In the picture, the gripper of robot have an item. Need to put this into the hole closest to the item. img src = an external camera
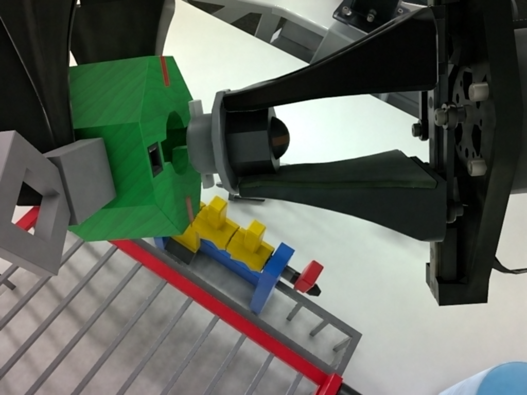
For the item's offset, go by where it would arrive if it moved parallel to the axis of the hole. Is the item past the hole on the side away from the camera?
Yes
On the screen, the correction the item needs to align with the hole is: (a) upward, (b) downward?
(a) upward
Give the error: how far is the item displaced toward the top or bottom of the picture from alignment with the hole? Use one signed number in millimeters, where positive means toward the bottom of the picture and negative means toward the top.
+1 mm
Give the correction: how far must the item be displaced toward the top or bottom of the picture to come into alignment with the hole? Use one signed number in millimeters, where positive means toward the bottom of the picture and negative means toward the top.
-1 mm
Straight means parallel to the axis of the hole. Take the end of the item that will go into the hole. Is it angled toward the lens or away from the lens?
Away from the lens
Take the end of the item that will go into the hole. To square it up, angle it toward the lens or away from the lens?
Toward the lens
